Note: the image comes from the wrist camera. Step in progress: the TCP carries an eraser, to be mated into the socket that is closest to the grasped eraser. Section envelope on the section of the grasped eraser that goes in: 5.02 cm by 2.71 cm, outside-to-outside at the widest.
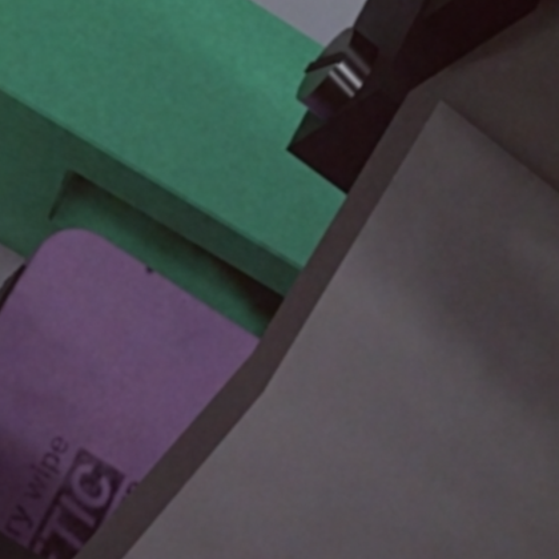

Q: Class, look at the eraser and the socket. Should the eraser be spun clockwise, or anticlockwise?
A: anticlockwise

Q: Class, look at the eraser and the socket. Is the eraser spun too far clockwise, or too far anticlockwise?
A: clockwise

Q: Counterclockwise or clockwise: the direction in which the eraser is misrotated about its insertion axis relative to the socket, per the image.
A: clockwise

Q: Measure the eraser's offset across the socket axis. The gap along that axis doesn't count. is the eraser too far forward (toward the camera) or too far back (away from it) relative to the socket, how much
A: too far forward, 23.0 mm

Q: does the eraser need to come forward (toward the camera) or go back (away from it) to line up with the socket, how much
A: back, 23.0 mm

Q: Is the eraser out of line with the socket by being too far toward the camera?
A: Yes

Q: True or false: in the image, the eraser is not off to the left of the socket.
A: True

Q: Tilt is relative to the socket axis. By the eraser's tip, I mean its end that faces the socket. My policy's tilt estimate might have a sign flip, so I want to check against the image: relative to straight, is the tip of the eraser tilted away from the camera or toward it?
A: The tip is tilted away from the camera.
